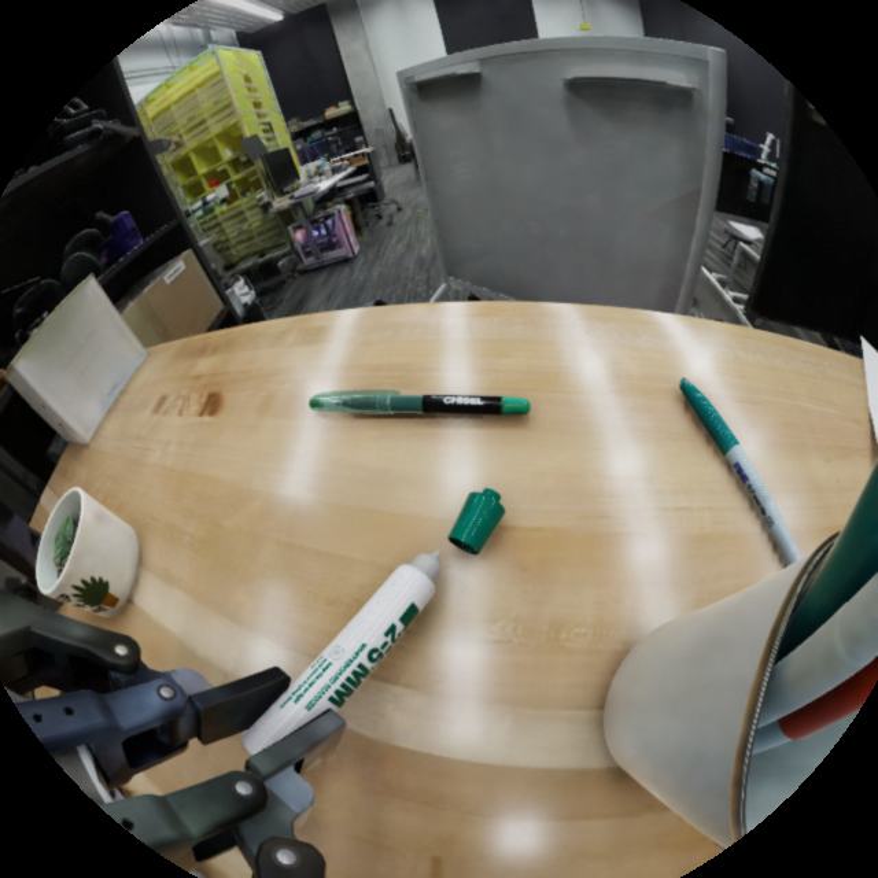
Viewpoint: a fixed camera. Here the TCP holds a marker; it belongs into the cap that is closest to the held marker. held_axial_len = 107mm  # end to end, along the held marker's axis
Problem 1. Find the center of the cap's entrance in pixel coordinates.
(463, 546)

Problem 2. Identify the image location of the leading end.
(438, 551)

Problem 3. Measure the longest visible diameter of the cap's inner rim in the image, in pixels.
33 px

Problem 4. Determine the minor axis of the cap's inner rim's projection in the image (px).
7 px

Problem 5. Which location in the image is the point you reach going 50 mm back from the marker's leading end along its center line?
(362, 645)

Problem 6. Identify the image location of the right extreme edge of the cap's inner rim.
(477, 554)

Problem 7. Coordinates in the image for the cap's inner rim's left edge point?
(448, 538)

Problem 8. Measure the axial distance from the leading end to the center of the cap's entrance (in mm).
6.7 mm

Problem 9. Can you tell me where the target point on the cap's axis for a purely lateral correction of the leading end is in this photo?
(455, 559)

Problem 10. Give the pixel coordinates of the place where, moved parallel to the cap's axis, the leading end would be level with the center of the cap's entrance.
(446, 538)

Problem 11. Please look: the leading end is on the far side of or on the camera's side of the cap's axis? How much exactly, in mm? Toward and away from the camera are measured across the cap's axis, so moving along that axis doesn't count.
Unclear from this view: somewhere between 3.0 mm to the camera's side and 9.0 mm to the far side. I'd look again from closer, or from another side.

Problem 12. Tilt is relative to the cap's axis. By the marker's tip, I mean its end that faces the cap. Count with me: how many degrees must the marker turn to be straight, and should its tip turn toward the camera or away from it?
17 degrees, toward the camera.

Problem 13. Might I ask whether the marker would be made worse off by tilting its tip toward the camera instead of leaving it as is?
No
